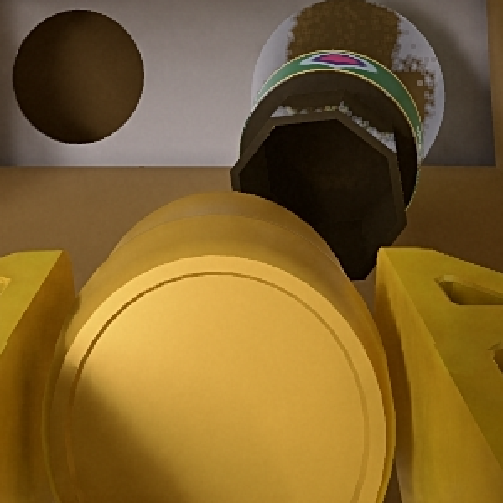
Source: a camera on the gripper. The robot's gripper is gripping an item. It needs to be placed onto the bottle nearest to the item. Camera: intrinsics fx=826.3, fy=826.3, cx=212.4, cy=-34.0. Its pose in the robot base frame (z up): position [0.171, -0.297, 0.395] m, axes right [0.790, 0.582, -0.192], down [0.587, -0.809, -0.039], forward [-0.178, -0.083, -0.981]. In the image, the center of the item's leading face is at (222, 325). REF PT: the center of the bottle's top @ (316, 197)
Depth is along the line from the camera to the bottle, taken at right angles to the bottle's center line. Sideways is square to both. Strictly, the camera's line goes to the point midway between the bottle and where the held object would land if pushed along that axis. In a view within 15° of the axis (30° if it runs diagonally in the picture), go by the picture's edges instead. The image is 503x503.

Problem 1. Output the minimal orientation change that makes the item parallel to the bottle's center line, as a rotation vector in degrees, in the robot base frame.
[11, -4, 0]
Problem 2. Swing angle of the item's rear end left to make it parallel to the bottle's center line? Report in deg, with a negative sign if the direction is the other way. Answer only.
+6
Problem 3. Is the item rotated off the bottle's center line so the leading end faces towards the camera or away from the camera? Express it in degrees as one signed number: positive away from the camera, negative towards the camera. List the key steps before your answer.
If it were straight, the item would be seen about 24° from end-on
It's seen about 14° from end-on
Its rear end leans 24 - 14 = 10° towards the camera, so its leading end points away from the camera
=> +10
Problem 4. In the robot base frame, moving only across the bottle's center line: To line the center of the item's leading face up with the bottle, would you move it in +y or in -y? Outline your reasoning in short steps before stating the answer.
Move right ≈ 5.6 mm, along [0.97, 0.26, 0.00]
Move away from the camera ≈ -13.9 mm, along [0.26, -0.97, 0.00]
y: 5.6 × 0.26 + -13.9 × -0.97 = 14.9 mm
=> +y
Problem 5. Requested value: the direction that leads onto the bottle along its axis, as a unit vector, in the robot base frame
[0.00, 0.00, -1.00]
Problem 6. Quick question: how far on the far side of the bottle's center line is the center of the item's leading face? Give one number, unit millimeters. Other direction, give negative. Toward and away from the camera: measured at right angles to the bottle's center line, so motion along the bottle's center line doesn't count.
+13.9
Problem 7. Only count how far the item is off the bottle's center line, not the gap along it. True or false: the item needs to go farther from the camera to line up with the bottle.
False
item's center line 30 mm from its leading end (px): (217, 413)
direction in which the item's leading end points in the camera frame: [0.03, 0.16, 0.99]
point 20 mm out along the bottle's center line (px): (306, 232)
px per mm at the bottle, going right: 6.5
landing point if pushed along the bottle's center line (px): (251, 263)
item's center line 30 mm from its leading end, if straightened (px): (164, 450)
